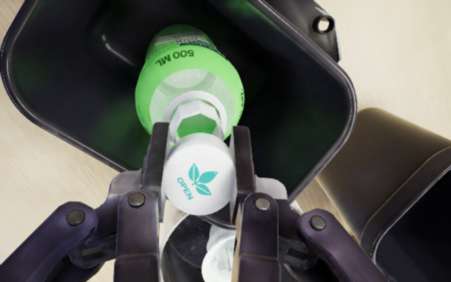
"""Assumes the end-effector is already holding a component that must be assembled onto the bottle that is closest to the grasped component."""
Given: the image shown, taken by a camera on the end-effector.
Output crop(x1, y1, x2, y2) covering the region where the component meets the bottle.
crop(130, 80, 280, 230)
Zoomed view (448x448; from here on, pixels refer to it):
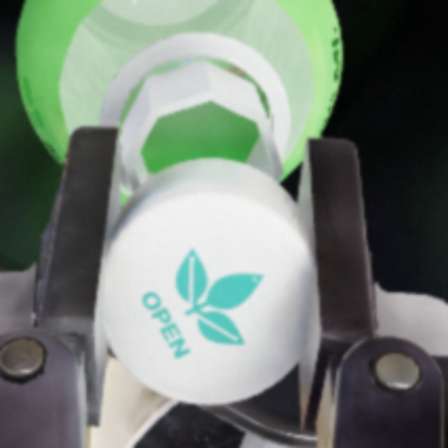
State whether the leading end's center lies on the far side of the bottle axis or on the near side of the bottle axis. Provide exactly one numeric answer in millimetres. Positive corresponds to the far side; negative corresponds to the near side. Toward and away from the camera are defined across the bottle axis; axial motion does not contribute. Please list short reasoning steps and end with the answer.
Leading end at (210, 255), bottle at (204, 168)
Gap along the axis ≈ 8.4 mm
Pushed straight on, it lands at (205, 231)
Its miss has a component of 62.5 px to the far side
Scale that way ≈ 5.97 px/mm
Offset = 62.5 / 5.97 = 10.5 mm
=> 10.5
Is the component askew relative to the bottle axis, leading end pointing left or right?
Right
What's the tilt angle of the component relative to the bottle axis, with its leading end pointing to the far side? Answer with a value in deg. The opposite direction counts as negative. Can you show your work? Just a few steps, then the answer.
Leading end at (210, 255)
20 mm back along its center line: (210, 300)
If it were straight, that would be at (222, 321)
The difference has a component of 22.5 px to the near side
At about 6.7 px/mm, that's 22.5 / 6.7 = 3.4 mm
Its back end leans asin(3.4 / 20) = 10° that way, so its leading end points to the far side
=> 10
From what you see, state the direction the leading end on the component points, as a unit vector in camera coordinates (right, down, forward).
[-0.07, -0.23, 0.97]
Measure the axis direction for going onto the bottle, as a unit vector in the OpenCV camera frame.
[-0.15, -0.38, 0.91]
